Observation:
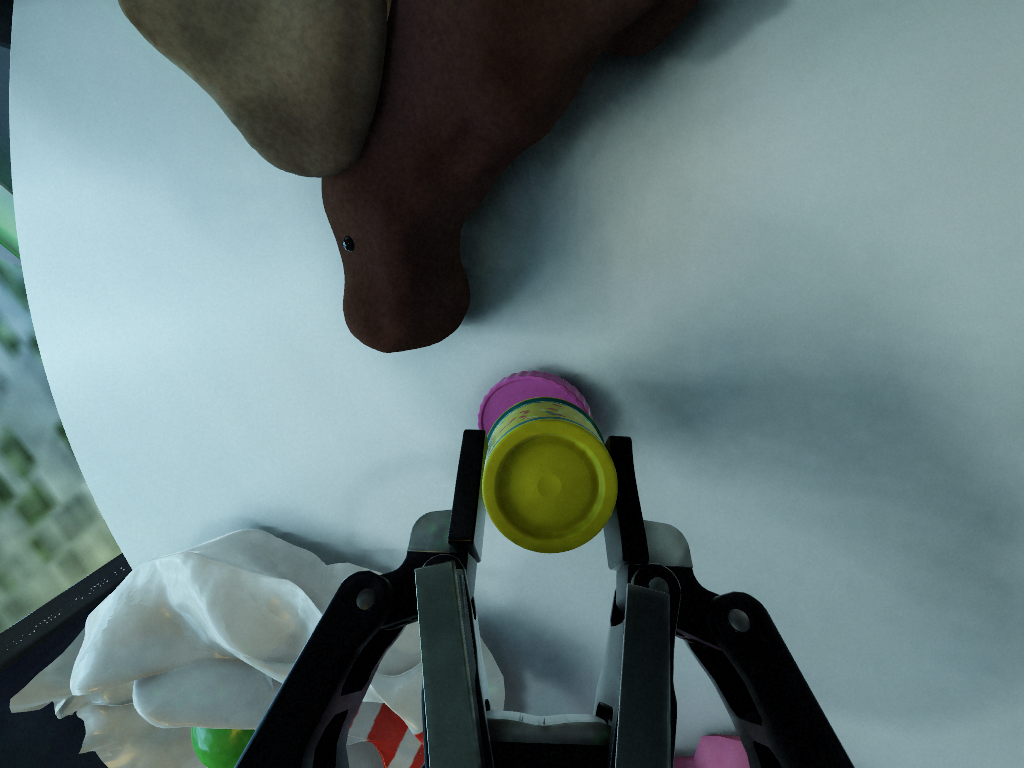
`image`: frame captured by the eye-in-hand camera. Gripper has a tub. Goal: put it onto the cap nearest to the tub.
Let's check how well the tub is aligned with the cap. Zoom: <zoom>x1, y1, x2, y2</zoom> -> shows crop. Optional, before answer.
<zoom>370, 330, 690, 650</zoom>
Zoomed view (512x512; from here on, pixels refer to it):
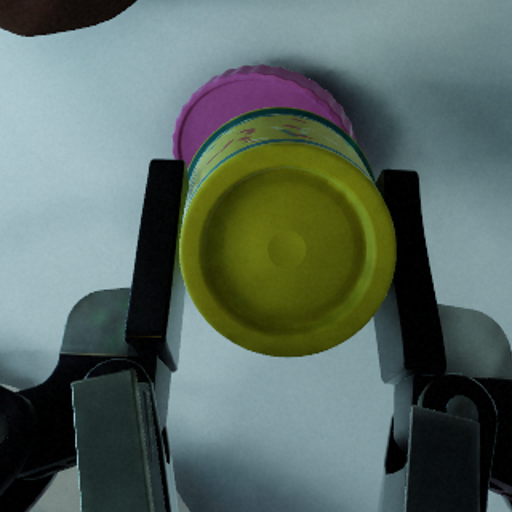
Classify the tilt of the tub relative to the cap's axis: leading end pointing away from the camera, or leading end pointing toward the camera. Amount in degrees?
away, 27°
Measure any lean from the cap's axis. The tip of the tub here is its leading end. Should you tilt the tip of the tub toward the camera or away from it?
toward
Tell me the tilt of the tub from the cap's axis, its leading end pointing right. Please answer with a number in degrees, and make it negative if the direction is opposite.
-4
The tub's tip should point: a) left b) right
b
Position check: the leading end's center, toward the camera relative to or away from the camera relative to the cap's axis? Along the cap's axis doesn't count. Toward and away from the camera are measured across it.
toward
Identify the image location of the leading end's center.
[278, 201]
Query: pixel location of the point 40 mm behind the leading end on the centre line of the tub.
[285, 241]
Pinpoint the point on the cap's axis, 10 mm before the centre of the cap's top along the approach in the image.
[251, 175]
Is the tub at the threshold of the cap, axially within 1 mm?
no
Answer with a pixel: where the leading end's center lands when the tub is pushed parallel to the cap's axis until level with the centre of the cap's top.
[295, 156]
